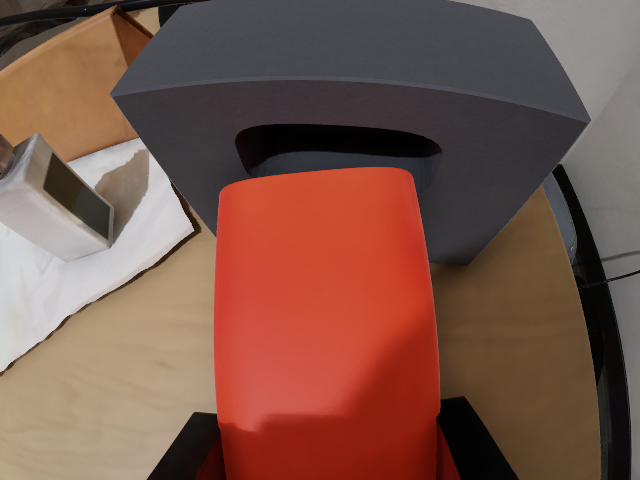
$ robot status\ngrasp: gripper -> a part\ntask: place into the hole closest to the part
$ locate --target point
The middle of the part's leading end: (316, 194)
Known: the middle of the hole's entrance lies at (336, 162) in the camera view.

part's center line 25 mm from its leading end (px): (323, 312)
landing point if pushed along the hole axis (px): (319, 177)
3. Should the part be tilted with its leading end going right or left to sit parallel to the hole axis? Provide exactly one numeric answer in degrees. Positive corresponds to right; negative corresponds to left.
11
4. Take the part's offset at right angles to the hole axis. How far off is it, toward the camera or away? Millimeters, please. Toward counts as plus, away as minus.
-6 mm
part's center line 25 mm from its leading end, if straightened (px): (299, 309)
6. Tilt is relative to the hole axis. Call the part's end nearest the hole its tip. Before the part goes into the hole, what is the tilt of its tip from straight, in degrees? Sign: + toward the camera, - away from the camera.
+3°
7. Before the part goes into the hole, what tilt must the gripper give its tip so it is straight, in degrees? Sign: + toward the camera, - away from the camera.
-3°
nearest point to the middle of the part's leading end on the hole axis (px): (334, 180)
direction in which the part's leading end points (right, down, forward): [-0.06, -0.94, 0.35]
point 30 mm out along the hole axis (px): (318, 307)
